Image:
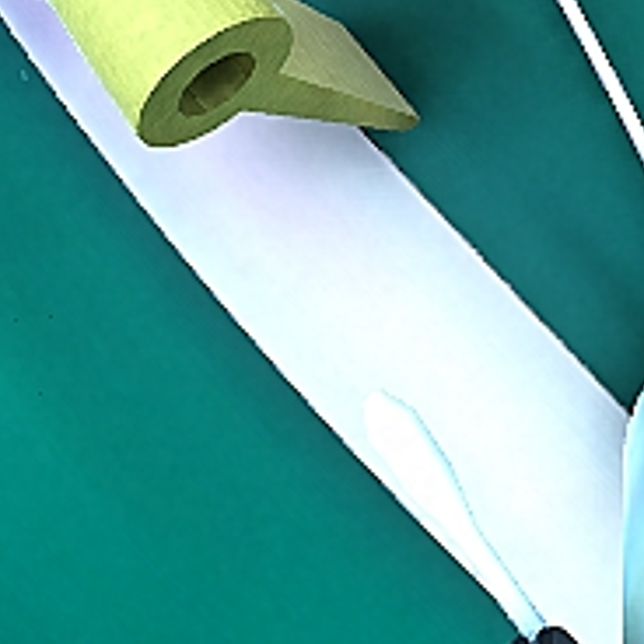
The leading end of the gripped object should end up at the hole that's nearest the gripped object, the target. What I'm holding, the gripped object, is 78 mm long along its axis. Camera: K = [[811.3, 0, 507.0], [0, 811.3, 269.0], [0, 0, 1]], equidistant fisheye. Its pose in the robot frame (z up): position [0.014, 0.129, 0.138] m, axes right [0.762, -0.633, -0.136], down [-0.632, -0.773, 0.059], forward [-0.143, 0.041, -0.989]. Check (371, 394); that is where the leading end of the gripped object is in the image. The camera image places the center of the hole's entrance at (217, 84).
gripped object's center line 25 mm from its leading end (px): (528, 620)
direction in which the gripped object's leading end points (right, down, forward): [-0.55, -0.83, 0.04]
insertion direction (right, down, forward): [-0.63, -0.77, 0.04]

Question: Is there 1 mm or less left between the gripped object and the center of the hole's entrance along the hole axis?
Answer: no
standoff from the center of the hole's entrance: 33.3 mm
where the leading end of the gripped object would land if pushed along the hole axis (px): (160, 114)
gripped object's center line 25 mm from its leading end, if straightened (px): (550, 605)

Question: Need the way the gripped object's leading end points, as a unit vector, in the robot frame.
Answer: [0.10, 1.00, -0.02]

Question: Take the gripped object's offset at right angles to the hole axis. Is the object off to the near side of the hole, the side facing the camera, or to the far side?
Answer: near

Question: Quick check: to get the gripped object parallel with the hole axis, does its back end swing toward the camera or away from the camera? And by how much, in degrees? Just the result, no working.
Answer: toward, 1 degree

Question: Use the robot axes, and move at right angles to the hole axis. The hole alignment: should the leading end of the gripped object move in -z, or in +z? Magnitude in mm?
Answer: -z, 4.4 mm

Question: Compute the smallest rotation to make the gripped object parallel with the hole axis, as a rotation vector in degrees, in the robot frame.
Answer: [1, 0, 6]

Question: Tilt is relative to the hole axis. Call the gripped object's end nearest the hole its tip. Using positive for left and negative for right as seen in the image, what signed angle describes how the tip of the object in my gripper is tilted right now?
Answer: -6°
